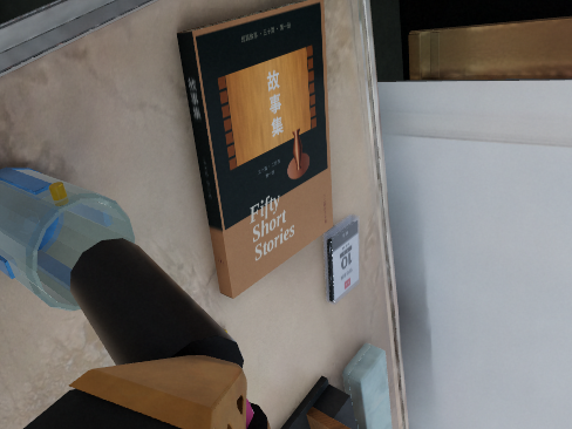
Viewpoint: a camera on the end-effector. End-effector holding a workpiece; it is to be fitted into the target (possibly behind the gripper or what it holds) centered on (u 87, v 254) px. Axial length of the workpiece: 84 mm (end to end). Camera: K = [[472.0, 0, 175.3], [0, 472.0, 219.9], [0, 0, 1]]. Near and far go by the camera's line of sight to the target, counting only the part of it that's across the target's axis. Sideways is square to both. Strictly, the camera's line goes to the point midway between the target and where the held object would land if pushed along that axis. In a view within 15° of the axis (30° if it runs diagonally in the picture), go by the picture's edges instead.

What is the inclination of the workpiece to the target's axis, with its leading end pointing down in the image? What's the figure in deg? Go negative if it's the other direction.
-12

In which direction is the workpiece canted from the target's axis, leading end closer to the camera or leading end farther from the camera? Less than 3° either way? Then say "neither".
farther

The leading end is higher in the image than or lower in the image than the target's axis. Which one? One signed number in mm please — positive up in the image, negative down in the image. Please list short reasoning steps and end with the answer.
Leading end at (109, 275), target at (87, 254)
Gap along the axis ≈ 17.3 mm
Pushed straight in, it lands at (87, 262)
Its miss has a component of 7.1 px down in the image
Scale that way ≈ 2.38 px/mm
Offset = 7.1 / 2.38 = 3.0 mm
Answer: -3.0

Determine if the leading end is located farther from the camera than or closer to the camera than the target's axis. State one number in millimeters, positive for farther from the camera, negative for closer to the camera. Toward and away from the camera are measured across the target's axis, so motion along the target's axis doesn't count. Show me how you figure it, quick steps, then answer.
Leading end at (109, 275), target at (87, 254)
Gap along the axis ≈ 17.3 mm
Pushed straight in, it lands at (87, 262)
Its miss has a component of 3.9 px farther from the camera
Scale that way ≈ 1.94 px/mm
Offset = 3.9 / 1.94 = 2.0 mm
Answer: 2.0
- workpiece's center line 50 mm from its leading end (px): (167, 348)
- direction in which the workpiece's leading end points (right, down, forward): [-0.48, -0.37, 0.80]
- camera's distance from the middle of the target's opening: 20.4 cm
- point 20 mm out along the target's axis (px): (113, 268)
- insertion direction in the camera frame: [-0.64, -0.22, 0.73]
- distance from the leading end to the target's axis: 3.6 mm
